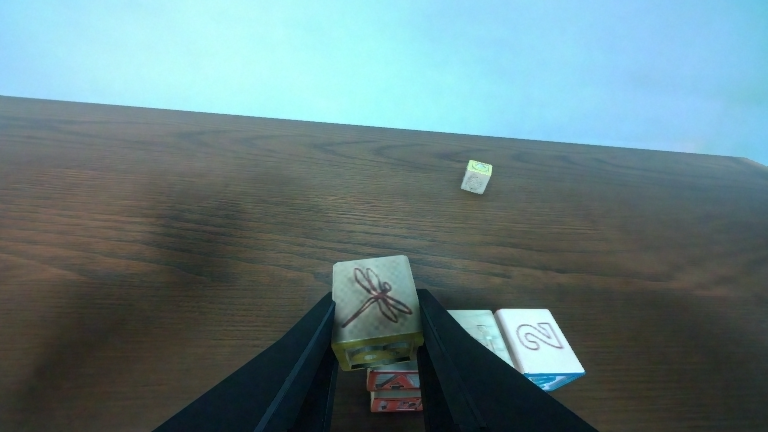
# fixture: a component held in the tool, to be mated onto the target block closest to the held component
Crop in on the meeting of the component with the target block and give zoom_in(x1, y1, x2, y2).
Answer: zoom_in(250, 222, 460, 432)
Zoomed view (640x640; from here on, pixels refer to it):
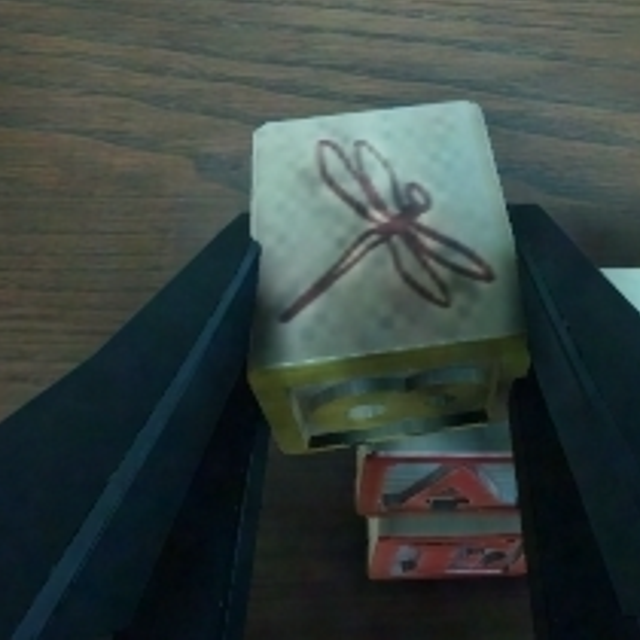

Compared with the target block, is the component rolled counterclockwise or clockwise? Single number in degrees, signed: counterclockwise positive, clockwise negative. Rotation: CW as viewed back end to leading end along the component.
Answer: 6

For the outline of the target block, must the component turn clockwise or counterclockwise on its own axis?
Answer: Clockwise

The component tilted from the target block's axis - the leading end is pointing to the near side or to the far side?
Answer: Far side

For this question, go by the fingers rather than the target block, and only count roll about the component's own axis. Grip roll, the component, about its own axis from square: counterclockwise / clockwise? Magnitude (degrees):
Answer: Counterclockwise, 7°

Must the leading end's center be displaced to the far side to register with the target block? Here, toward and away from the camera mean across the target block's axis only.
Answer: Yes

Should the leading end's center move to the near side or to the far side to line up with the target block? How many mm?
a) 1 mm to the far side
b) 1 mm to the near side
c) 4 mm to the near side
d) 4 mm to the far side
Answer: d

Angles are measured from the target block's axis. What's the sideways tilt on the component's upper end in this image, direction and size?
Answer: Left, 5°

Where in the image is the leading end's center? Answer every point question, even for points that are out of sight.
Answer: (387, 320)

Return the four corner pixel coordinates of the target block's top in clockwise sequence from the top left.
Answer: (371, 247), (543, 251), (579, 458), (368, 457)

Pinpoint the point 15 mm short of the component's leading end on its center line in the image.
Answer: (384, 273)

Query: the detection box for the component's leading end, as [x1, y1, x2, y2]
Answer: [283, 211, 513, 457]

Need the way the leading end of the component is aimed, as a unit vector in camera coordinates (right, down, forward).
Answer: [0.01, 0.72, 0.69]

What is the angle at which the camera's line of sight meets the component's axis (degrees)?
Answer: 22°

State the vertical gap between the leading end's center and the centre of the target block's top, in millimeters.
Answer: 8 mm

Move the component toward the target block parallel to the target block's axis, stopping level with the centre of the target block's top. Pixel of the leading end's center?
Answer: (383, 345)

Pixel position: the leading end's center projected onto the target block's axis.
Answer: (474, 318)

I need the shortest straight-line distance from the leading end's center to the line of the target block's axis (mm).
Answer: 12 mm
